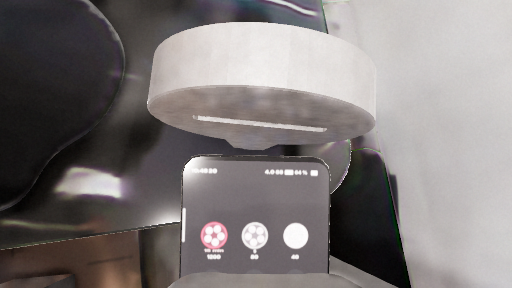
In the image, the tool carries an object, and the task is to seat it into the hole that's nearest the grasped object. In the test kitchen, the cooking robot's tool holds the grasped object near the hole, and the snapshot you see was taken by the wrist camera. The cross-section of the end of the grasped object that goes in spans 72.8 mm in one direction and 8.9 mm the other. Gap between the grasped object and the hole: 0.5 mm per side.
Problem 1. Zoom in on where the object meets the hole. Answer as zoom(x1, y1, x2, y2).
zoom(130, 8, 410, 288)
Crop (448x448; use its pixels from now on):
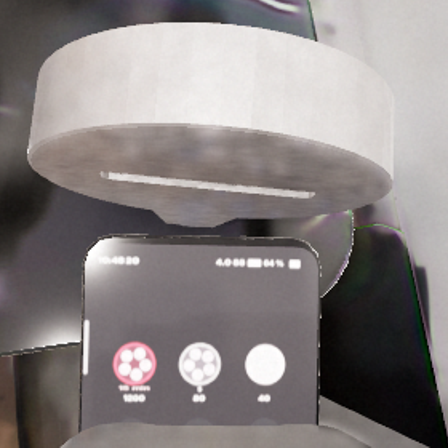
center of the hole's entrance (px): (208, 185)
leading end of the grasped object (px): (204, 235)
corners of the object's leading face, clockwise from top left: (97, 232), (309, 238), (303, 237), (100, 233)
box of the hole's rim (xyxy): [100, 171, 314, 198]
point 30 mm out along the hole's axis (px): (201, 272)
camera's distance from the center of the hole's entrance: 19.5 cm
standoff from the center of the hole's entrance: 20 mm
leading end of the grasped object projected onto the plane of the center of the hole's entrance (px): (209, 173)

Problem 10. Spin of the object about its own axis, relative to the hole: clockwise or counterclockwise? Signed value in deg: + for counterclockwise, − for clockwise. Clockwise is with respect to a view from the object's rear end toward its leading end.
1

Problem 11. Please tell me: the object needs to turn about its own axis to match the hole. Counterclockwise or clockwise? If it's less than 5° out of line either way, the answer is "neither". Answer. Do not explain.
neither

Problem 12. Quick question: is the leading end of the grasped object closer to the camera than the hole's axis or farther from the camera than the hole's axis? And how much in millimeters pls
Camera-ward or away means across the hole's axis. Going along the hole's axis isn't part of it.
Unclear from this view: probably between 21 mm closer and 11 mm closer. A closer look or another angle would help.

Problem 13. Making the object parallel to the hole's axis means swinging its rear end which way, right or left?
left

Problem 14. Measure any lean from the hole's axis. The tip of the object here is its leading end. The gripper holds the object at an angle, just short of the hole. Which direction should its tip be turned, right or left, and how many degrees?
Right, 3 degrees

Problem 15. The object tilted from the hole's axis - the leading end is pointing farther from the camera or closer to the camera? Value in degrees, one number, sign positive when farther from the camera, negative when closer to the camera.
-8
